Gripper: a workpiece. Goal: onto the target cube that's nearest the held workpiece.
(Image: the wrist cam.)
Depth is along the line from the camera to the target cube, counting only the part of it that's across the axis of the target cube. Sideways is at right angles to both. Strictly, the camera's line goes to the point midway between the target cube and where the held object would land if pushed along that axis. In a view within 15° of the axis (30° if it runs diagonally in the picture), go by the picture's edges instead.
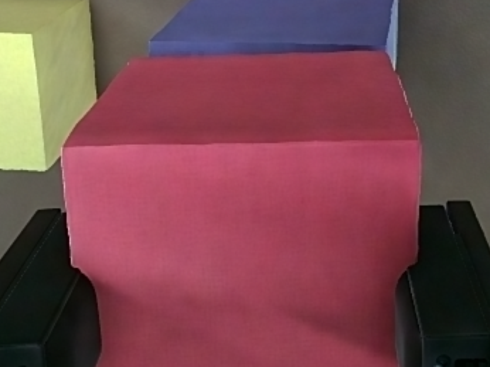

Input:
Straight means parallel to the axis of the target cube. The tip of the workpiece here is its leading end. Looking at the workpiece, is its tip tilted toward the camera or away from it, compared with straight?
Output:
away
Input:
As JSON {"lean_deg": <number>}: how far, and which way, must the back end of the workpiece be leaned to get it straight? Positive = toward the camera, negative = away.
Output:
{"lean_deg": -6}
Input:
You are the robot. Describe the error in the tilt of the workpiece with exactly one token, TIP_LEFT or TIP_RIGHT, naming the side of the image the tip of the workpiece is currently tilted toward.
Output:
TIP_LEFT
